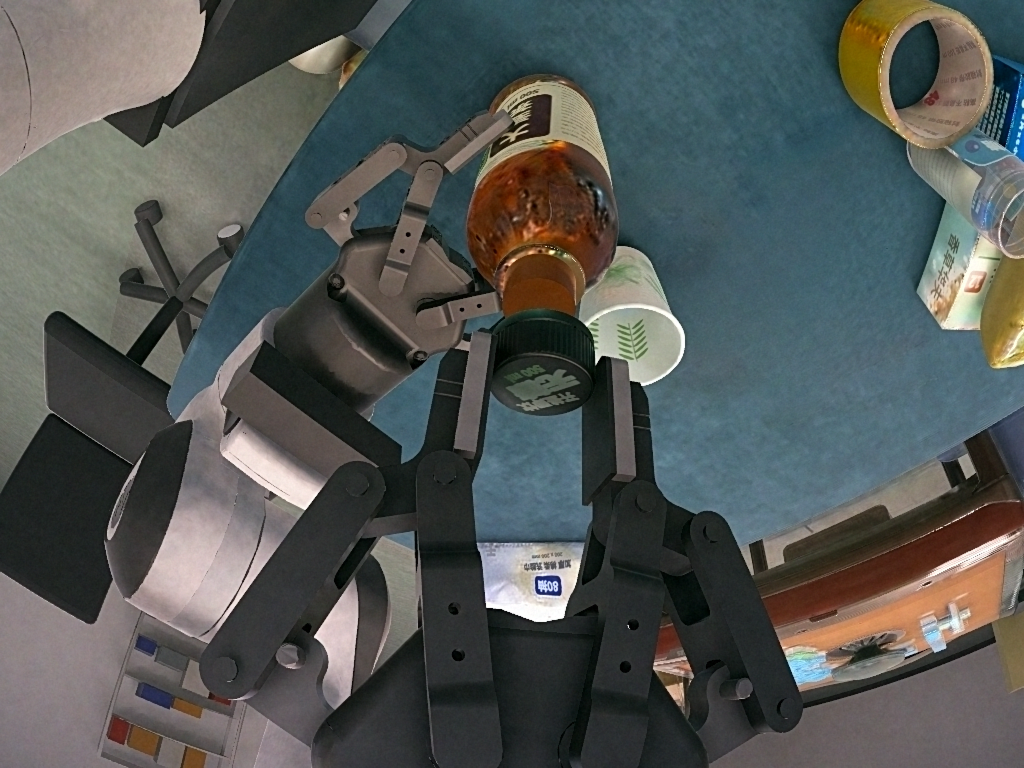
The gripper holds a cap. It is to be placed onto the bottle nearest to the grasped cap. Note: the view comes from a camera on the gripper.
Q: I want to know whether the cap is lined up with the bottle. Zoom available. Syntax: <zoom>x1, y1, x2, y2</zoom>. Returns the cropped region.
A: <zoom>410, 210, 610, 410</zoom>
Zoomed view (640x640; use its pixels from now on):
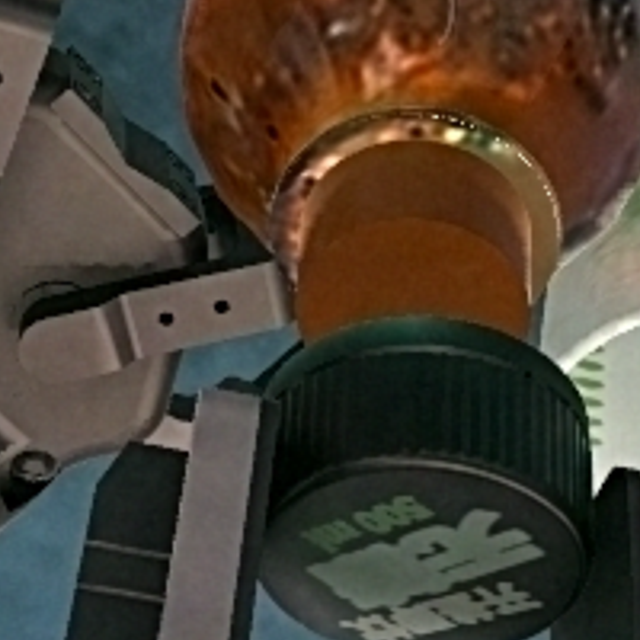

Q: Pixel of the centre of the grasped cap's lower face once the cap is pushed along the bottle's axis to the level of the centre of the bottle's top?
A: (433, 274)

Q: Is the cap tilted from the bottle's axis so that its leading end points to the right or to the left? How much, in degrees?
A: left, 1°

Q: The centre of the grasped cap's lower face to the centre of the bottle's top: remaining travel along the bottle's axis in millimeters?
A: 24 mm

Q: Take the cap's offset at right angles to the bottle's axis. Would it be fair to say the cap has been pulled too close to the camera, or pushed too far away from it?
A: pulled

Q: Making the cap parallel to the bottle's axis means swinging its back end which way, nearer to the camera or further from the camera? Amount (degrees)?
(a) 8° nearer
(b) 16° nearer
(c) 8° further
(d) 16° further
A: a

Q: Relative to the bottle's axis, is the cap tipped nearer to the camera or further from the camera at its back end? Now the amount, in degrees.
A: further, 8°

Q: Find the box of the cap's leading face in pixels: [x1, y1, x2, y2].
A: [258, 314, 588, 530]

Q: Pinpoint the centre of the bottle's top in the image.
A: (412, 315)

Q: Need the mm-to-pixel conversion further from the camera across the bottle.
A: 7.4

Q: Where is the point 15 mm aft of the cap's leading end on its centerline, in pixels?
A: (418, 560)

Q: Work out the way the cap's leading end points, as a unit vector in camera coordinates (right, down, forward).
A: [0.07, -0.80, 0.59]
